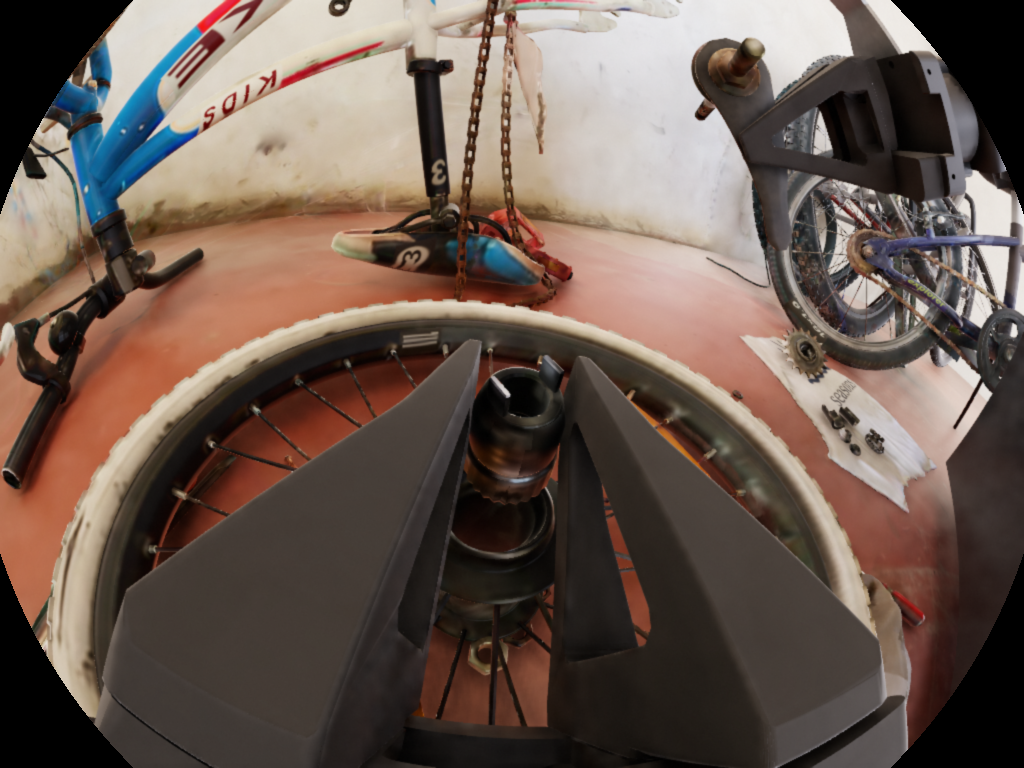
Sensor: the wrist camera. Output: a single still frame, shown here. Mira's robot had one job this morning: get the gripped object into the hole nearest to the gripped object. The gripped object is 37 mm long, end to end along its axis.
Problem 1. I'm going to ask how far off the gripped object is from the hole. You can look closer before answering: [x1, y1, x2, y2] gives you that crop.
[250, 260, 620, 630]
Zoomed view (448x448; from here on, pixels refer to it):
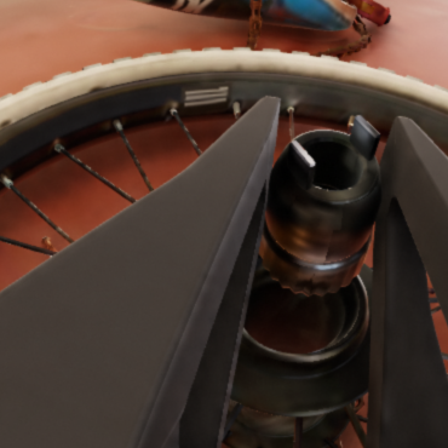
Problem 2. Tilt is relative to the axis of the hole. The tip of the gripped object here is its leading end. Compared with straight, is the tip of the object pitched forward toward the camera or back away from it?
The tip is pitched back away from the camera.
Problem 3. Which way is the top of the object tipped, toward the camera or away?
toward
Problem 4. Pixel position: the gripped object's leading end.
(310, 253)
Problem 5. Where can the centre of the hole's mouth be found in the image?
(294, 294)
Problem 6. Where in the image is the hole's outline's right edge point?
(361, 306)
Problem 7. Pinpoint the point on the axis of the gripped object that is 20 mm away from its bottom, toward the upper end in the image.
(322, 200)
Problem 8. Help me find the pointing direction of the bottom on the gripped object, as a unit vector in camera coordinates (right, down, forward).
[-0.13, 0.69, 0.72]
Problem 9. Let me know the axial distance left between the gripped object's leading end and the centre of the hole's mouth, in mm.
16.7
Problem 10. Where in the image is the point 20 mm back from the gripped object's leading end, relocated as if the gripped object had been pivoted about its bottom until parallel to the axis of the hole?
(324, 188)
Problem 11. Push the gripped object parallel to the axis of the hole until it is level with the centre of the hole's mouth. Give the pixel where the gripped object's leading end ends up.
(301, 295)
